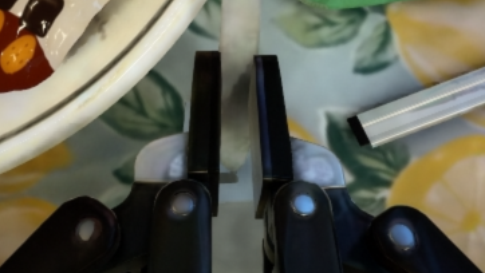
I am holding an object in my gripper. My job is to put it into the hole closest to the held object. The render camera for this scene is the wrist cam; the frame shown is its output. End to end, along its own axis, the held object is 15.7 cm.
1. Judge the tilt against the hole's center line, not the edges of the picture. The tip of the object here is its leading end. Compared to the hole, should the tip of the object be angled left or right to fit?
Right.
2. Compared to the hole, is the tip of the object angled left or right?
Left.
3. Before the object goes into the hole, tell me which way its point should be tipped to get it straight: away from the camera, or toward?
Toward
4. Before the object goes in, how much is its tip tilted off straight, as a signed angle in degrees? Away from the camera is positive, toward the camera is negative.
+10°
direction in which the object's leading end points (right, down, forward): [0.02, 0.74, 0.67]
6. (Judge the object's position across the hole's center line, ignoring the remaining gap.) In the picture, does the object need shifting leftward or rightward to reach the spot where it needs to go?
It needs shifting leftward.
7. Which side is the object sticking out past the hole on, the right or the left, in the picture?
right
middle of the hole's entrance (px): (216, 178)
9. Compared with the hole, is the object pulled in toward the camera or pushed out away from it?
Pushed out
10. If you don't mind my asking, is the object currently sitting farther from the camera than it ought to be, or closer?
farther
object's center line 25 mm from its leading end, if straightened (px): (228, 116)
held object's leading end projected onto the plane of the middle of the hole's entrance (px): (233, 170)
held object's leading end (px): (233, 170)
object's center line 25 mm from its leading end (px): (234, 126)
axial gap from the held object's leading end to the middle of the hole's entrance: 0.3 mm
